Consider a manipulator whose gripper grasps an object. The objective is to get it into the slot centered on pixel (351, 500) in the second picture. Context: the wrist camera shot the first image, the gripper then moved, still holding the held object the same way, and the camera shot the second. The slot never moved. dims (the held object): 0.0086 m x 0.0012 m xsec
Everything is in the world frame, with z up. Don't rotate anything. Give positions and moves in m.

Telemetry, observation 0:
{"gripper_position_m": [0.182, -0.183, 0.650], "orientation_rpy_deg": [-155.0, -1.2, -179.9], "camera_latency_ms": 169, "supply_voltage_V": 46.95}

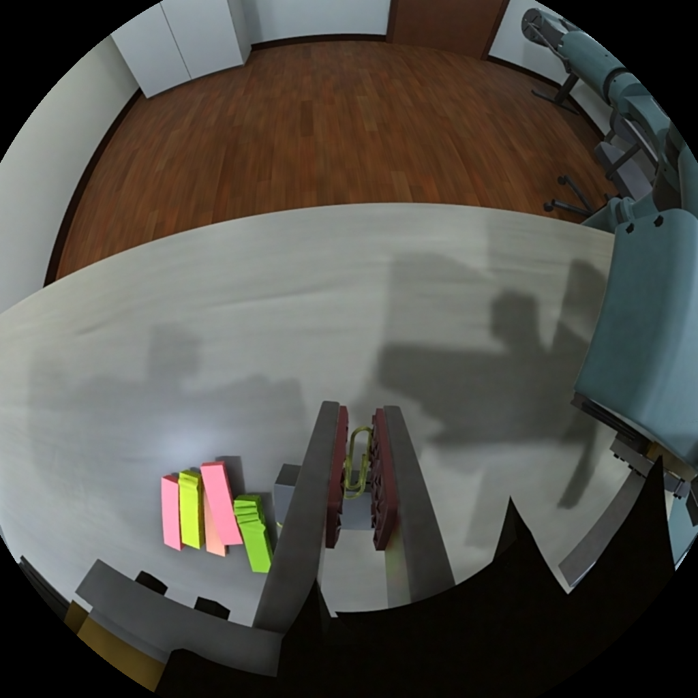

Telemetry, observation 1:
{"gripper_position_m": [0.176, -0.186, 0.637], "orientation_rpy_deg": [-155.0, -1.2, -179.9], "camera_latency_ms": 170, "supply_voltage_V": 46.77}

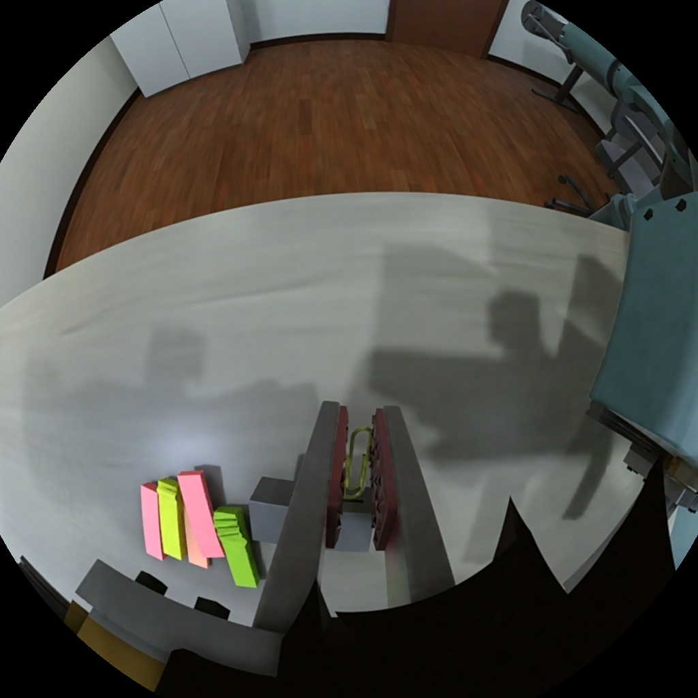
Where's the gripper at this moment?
[0.176, -0.186, 0.637]
